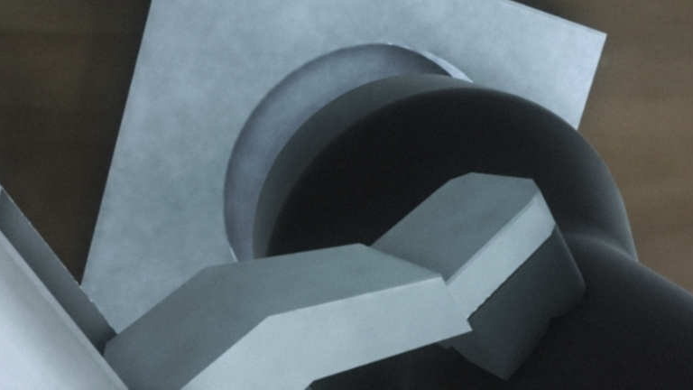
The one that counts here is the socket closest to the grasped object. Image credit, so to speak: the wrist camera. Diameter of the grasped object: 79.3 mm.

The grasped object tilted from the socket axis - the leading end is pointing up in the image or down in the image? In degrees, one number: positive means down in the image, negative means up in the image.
-1

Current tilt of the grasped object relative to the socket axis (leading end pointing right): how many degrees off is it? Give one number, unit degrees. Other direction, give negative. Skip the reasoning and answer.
4

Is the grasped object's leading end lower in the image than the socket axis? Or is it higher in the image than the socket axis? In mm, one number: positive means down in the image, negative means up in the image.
6.3

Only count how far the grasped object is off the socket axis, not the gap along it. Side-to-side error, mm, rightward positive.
5.2 mm

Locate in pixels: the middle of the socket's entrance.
(376, 195)

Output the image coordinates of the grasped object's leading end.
(413, 233)

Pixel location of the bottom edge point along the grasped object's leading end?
(409, 378)

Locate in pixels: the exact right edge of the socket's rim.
(510, 185)

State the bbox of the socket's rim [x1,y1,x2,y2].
[222, 43, 510, 337]

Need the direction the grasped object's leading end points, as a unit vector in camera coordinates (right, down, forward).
[-0.22, -0.19, 0.96]

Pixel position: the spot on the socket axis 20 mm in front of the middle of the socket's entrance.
(403, 217)

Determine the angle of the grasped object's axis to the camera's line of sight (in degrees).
27°

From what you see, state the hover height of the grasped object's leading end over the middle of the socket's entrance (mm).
13.7 mm

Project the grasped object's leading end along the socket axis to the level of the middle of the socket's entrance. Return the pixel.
(394, 217)

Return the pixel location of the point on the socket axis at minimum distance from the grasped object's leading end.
(394, 210)
